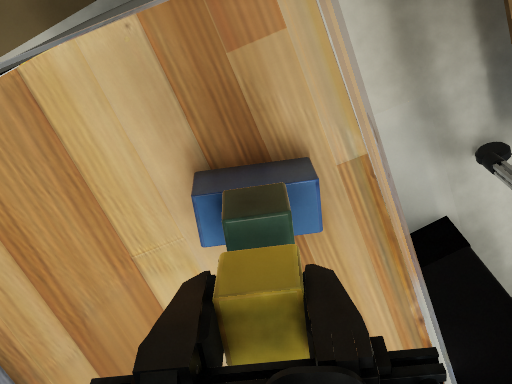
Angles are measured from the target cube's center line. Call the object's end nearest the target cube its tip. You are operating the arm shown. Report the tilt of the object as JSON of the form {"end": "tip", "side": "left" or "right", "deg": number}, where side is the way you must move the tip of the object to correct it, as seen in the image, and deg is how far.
{"end": "tip", "side": "left", "deg": 4}
